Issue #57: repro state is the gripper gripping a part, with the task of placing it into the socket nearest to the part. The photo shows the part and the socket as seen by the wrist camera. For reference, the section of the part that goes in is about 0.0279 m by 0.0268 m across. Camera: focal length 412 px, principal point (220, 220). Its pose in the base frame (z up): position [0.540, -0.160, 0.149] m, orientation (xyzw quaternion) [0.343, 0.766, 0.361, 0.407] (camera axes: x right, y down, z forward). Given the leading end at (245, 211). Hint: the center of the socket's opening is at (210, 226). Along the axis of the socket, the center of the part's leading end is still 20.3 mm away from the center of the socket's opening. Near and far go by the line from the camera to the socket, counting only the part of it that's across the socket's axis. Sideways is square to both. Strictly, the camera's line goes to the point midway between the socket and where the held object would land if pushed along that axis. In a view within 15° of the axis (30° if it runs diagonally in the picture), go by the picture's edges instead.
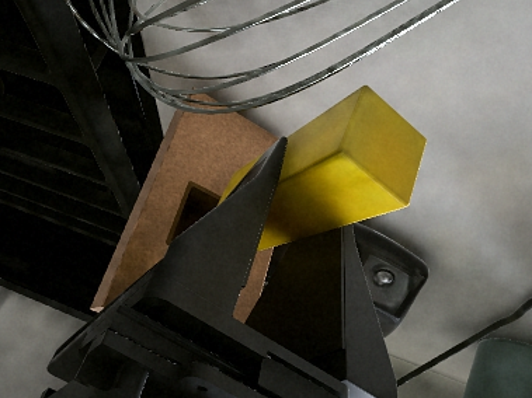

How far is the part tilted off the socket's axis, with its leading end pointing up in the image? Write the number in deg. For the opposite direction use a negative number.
+0.8
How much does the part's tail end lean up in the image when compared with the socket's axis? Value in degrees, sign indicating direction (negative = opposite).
-0.8
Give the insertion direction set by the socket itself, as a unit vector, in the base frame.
[1.00, 0.00, 0.00]
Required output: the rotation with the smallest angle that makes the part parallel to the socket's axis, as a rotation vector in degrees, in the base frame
[0, 0, 1]
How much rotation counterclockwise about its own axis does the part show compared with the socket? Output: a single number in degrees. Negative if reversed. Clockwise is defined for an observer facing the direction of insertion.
-7.9
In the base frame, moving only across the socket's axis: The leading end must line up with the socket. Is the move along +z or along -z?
+z
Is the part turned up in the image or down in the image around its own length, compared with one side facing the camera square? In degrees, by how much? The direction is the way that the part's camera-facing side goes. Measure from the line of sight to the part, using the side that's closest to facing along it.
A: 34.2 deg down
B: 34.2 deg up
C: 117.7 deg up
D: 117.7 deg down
A
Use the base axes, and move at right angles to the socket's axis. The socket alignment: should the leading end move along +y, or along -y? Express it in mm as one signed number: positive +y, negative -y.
-7
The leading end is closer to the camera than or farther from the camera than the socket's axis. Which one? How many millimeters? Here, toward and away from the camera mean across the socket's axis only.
9 mm farther
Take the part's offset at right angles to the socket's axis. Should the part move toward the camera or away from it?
toward
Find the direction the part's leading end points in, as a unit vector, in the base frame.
[1.00, -0.02, 0.00]
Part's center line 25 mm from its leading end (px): (276, 197)
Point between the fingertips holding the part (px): (307, 170)
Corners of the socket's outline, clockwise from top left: (191, 185), (245, 213), (228, 267), (170, 241)
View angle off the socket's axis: 27.7 deg
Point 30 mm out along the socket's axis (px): (239, 211)
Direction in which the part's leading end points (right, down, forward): [-0.45, 0.22, 0.87]
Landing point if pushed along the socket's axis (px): (226, 221)
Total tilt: 0.9 deg
